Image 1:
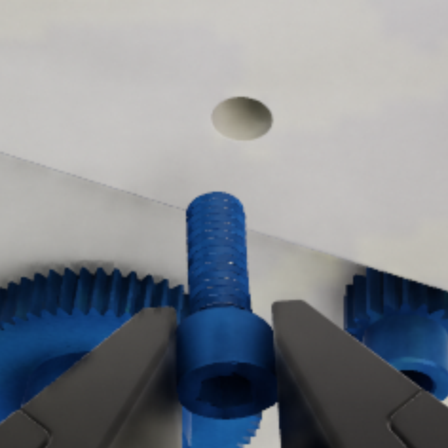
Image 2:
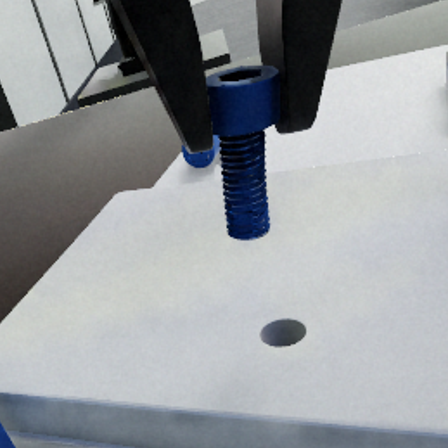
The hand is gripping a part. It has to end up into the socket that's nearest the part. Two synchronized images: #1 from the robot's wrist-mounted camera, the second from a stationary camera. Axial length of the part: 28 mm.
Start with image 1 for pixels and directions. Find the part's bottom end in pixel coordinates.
[215, 211]
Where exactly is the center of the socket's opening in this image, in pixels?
[241, 119]
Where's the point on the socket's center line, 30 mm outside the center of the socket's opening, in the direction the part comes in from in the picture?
[228, 280]
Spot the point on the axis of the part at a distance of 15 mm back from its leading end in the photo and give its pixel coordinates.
[221, 302]
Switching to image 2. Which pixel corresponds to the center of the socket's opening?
[282, 332]
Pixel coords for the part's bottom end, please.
[248, 232]
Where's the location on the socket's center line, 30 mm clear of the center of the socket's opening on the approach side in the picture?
[256, 195]
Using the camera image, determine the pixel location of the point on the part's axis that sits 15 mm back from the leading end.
[243, 154]
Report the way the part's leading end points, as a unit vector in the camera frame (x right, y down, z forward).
[0.19, 0.83, 0.53]
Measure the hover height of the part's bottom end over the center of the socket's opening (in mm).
21.6 mm
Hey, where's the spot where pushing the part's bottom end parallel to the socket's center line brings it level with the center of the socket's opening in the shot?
[267, 323]
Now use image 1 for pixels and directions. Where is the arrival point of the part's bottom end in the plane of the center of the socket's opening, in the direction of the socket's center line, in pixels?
[226, 100]
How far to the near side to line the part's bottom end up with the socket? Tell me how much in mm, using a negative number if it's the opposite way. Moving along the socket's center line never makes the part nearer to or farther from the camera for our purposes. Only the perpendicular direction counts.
-3.7
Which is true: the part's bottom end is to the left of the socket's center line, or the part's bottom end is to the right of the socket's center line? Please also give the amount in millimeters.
left, 2.5 mm
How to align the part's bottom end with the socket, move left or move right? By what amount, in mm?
right, 2.5 mm
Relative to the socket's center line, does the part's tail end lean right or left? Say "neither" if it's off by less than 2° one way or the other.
right
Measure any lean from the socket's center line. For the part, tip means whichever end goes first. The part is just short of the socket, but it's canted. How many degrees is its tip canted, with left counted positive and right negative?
+7°
